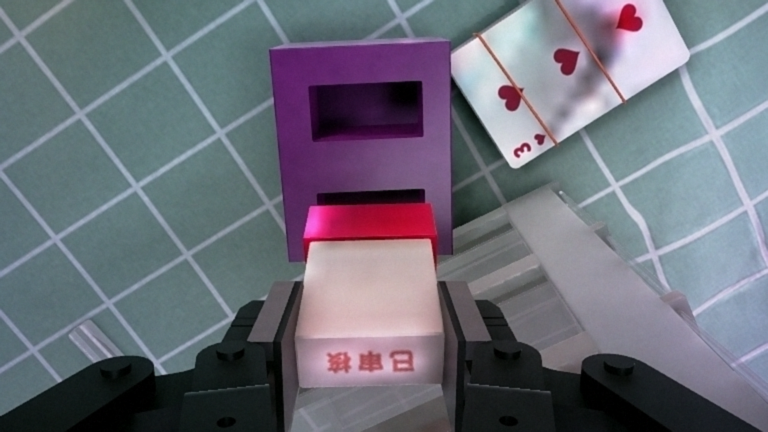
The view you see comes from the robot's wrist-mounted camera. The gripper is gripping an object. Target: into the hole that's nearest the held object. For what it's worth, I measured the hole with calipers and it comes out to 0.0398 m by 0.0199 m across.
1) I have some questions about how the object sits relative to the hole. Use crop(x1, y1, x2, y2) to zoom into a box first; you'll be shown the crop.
crop(250, 80, 580, 410)
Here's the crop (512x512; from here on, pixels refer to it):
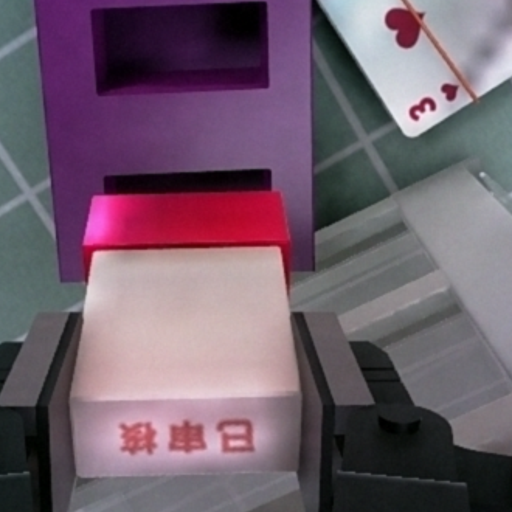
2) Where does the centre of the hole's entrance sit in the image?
(189, 212)
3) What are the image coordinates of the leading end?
(188, 231)
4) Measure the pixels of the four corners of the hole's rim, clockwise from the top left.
(102, 175), (271, 168), (273, 247), (109, 255)
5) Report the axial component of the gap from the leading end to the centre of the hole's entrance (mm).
35.8 mm
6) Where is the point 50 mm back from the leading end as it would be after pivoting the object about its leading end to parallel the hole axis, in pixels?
(186, 334)
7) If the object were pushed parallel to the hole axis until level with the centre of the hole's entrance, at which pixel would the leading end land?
(188, 183)
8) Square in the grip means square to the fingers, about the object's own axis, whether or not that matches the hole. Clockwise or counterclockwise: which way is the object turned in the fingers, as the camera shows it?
counterclockwise
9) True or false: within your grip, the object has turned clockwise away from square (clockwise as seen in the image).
False
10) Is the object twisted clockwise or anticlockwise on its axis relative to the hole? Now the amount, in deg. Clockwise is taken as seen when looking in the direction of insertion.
clockwise, 1°
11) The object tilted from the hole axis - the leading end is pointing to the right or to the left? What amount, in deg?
0°
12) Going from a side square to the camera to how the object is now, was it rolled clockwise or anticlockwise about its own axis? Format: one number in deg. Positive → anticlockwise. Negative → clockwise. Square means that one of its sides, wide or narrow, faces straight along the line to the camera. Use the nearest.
2
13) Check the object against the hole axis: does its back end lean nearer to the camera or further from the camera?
further
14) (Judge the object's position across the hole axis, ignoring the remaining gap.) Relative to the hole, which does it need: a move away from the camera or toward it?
away
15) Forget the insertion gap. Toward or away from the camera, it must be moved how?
Away from the camera
